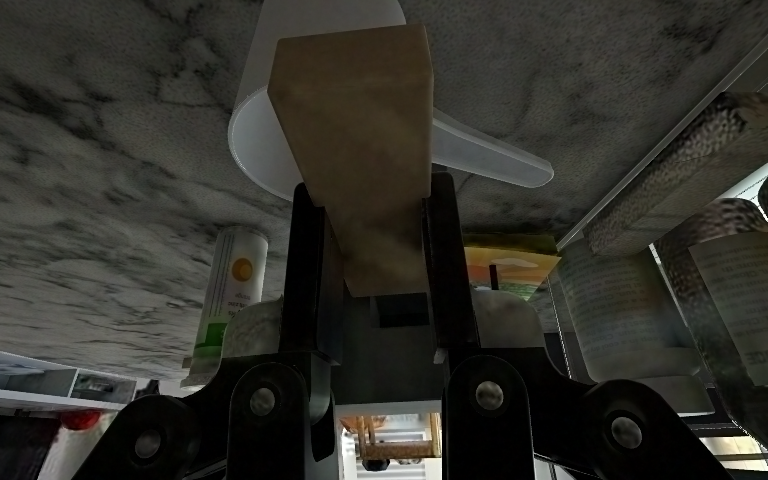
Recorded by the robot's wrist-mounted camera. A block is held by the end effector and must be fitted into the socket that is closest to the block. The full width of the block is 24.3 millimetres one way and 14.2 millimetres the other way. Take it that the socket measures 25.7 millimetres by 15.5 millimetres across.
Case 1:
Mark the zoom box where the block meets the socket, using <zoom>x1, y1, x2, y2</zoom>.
<zoom>150, 50, 560, 460</zoom>
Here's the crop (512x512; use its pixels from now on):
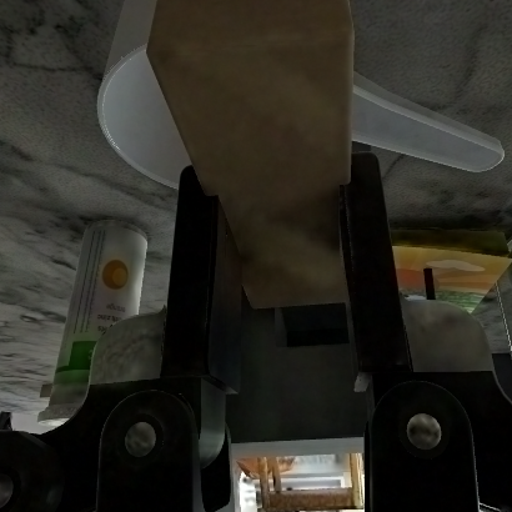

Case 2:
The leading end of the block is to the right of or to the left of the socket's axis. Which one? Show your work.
Leading end at (298, 281), socket at (323, 315)
Gap along the axis ≈ 7.0 mm
Pushed straight in, it lands at (300, 291)
Its miss has a component of 19.8 px to the left
Scale that way ≈ 3.72 px/mm
Offset = 19.8 / 3.72 = 5.3 mm
Answer: Left

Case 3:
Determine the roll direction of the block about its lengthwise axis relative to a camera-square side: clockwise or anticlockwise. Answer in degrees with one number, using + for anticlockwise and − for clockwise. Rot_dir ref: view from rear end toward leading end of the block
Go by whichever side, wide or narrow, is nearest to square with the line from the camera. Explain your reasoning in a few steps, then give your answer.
Across its leading end, its midline runs from (251, 284) to (345, 278)
Square to the camera, that would run from (252, 289) to (344, 273)
So it's rolled about 7° clockwise
Answer: -7

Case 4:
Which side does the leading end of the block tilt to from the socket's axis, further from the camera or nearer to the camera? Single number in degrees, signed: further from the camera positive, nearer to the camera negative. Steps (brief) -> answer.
Leading end at (298, 281)
50 mm back along its center line: (274, 148)
If it were straight, that would be at (277, 161)
The difference has a component of 13.8 px further from the camera
At about 4.73 px/mm, that's 13.8 / 4.73 = 2.9 mm
Its rear end leans asin(2.9 / 50) = 3° that way, so its leading end points nearer to the camera
Answer: -3

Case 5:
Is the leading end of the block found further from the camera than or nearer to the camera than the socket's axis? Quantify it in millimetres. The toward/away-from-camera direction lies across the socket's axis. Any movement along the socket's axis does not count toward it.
7.7 mm further

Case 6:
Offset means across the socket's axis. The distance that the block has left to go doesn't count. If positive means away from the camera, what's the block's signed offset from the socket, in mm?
+7.7 mm
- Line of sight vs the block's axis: 27°
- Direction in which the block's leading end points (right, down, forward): [0.09, 0.53, 0.84]
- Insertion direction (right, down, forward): [0.08, 0.48, 0.87]
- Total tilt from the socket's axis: 3°
